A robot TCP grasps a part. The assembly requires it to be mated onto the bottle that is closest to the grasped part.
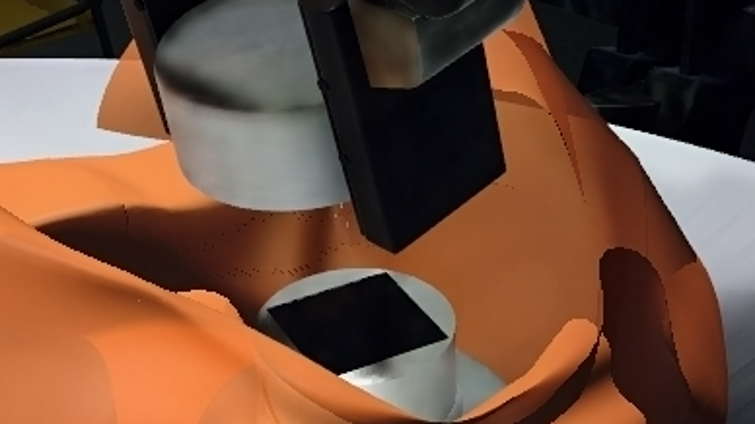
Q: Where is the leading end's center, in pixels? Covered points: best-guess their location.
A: (313, 128)
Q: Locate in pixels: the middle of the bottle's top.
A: (354, 323)
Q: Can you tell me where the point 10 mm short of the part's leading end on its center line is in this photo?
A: (301, 67)
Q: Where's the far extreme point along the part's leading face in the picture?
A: (309, 60)
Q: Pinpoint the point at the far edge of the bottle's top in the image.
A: (350, 268)
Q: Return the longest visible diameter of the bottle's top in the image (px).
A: 201
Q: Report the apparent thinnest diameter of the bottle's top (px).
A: 117
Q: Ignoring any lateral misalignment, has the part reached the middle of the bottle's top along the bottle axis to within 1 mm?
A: no
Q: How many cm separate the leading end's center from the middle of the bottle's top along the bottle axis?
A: 3.4 cm
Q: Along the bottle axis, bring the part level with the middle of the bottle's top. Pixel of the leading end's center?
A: (327, 324)
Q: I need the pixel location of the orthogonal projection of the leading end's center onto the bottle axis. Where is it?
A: (342, 128)
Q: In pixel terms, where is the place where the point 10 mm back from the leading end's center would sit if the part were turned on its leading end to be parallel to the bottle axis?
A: (309, 64)
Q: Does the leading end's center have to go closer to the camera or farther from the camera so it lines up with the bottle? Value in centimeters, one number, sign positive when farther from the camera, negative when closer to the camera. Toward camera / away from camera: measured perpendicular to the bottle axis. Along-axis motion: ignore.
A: 0.0
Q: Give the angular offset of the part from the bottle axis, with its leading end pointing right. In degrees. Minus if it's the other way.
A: 6
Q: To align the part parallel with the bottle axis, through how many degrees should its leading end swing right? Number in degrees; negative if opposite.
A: -6
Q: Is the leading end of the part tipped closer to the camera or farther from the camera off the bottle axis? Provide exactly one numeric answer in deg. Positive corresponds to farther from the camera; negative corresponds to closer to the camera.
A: 4
